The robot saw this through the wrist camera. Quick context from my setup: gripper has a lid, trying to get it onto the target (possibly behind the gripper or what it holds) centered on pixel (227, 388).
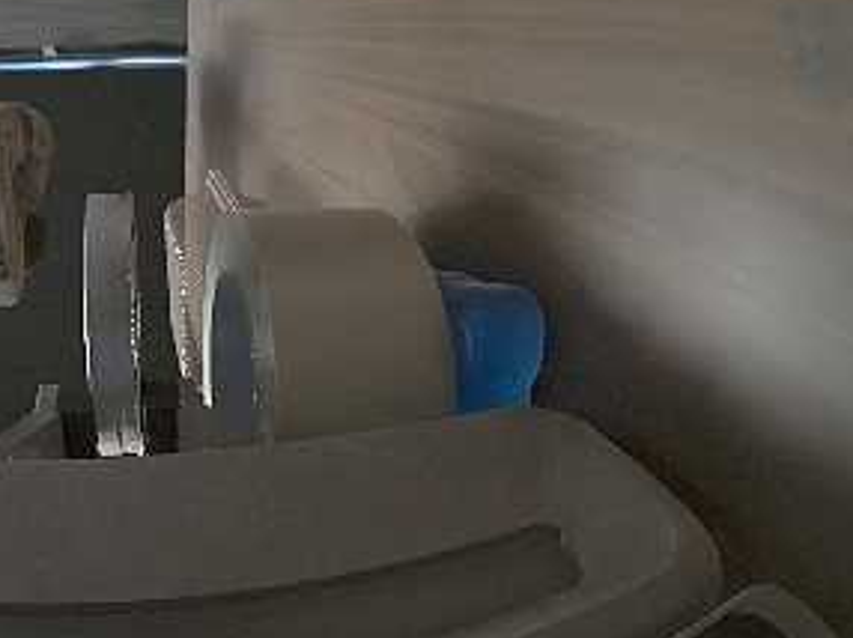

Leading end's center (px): (136, 323)
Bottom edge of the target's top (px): (232, 558)
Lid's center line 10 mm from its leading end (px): (105, 324)
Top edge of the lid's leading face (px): (130, 193)
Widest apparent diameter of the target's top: 360 px
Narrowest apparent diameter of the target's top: 70 px
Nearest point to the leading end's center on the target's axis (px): (138, 392)
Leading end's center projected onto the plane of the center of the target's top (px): (224, 320)
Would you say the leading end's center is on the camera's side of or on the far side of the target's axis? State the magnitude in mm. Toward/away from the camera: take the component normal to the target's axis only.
Can't tell exactly from this view: somewhere between 8 mm to the camera's side and 14 mm to the far side. I'd look again from closer, or from another side.
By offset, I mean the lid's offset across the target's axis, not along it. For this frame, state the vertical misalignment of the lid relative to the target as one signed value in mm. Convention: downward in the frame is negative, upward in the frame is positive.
+22 mm
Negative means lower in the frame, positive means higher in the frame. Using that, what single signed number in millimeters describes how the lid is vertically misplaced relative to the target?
+22 mm
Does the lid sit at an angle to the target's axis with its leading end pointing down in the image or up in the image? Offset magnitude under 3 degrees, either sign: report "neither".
neither
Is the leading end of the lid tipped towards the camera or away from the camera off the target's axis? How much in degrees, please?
0 degrees
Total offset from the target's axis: 22 mm
